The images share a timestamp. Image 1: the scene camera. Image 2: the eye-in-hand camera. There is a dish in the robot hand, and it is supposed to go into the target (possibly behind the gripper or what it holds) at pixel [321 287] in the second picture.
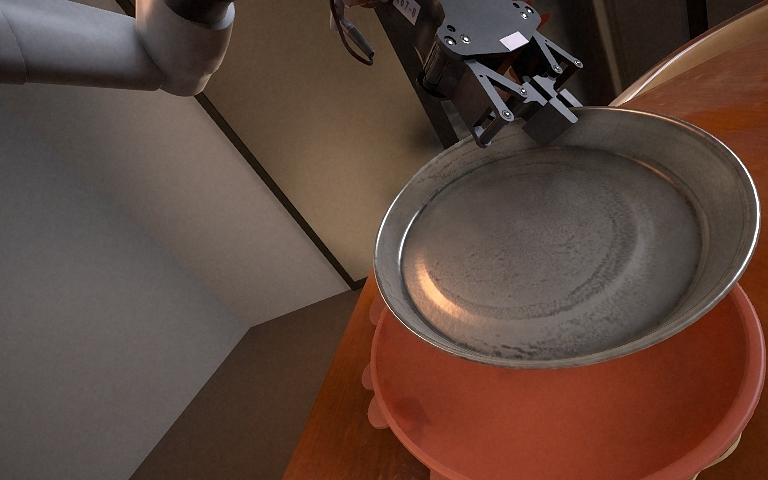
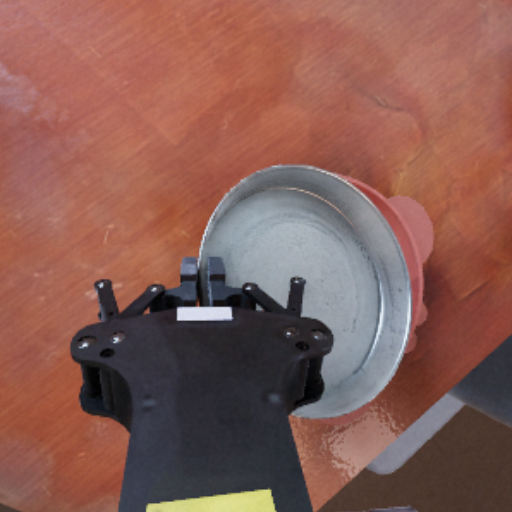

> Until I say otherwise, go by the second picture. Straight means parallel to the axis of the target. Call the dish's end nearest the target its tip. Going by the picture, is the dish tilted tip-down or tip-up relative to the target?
tip-down

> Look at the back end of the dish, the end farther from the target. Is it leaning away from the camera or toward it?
Away

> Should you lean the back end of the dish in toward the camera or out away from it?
toward

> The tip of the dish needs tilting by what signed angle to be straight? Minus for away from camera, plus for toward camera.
-8°

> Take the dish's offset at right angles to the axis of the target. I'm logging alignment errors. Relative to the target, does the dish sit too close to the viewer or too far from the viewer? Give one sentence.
It sits too close to the viewer.

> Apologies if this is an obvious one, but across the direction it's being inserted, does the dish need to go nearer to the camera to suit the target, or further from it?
further

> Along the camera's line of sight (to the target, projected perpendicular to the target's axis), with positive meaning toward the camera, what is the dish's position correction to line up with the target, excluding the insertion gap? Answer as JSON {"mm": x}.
{"mm": -25.6}
